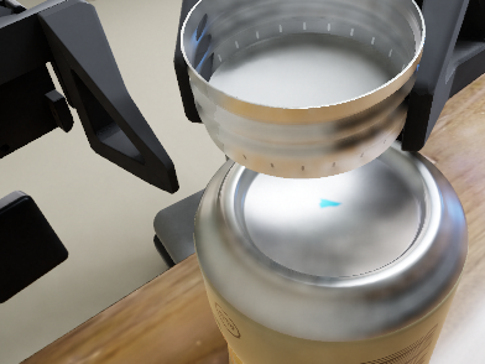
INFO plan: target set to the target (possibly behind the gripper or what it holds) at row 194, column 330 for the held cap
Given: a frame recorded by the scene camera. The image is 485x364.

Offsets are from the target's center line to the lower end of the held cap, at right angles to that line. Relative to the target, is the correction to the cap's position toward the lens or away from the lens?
Away from the lens
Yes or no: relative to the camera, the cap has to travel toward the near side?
No
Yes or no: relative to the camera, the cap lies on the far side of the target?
No
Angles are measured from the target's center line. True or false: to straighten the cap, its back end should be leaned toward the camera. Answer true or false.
false
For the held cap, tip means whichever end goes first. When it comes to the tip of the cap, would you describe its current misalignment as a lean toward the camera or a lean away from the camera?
Away
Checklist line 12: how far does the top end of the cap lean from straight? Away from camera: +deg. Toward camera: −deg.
-4°
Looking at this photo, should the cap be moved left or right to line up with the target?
It should be moved right.
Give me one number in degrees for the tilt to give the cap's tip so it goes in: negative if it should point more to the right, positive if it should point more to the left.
+2°
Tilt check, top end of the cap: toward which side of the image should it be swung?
Right
